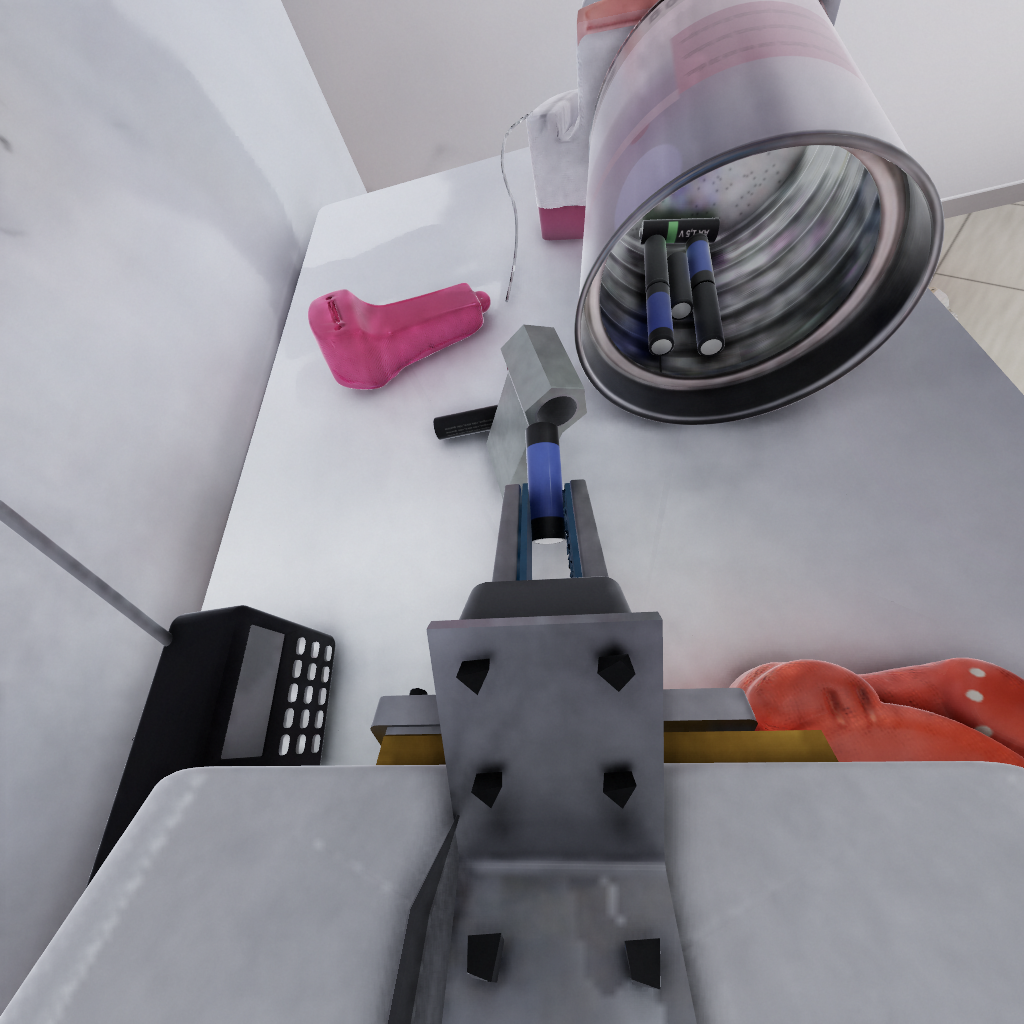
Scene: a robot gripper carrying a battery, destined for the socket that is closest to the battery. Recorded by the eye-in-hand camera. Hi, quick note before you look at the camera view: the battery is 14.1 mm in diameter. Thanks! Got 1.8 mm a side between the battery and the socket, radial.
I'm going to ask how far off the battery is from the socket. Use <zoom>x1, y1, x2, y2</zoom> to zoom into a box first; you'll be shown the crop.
<zoom>450, 360, 650, 560</zoom>
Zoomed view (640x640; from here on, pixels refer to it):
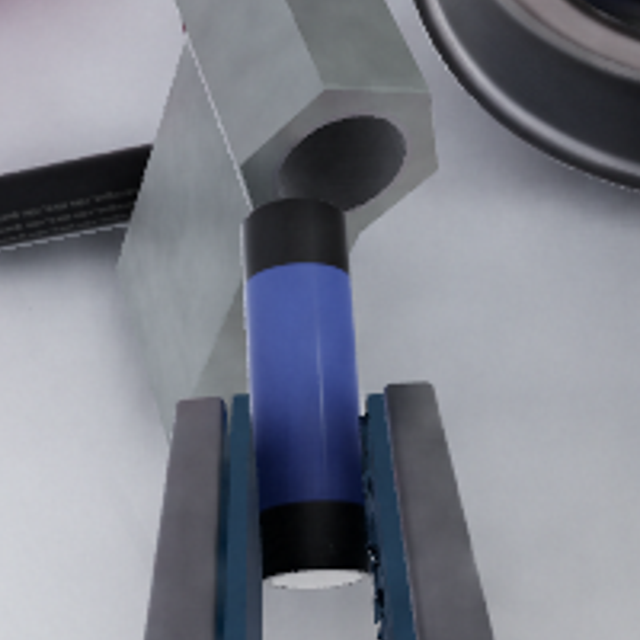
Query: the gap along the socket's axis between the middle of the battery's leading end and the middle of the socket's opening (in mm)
1.5 mm
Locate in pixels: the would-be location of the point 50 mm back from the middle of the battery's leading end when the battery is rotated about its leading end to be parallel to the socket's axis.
x=417, y=526
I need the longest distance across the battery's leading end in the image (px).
101 px
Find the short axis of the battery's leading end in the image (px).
46 px
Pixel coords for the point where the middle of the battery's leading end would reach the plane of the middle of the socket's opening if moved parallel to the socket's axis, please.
x=289, y=203
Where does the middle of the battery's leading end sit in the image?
x=292, y=211
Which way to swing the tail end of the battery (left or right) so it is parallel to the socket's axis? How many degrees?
Right, 17°
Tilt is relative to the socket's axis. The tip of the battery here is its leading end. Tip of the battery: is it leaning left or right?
Right.
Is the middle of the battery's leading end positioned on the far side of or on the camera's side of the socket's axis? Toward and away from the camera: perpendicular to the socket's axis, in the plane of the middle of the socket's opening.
Far side
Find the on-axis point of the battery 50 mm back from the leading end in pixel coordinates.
x=315, y=577
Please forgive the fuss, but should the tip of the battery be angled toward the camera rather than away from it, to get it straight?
No
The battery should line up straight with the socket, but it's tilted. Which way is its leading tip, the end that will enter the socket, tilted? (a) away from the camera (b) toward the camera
b
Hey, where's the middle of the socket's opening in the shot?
x=342, y=167
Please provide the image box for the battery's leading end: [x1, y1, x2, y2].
[242, 187, 342, 233]
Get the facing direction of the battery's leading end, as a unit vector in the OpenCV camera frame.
[-0.04, -0.96, 0.26]
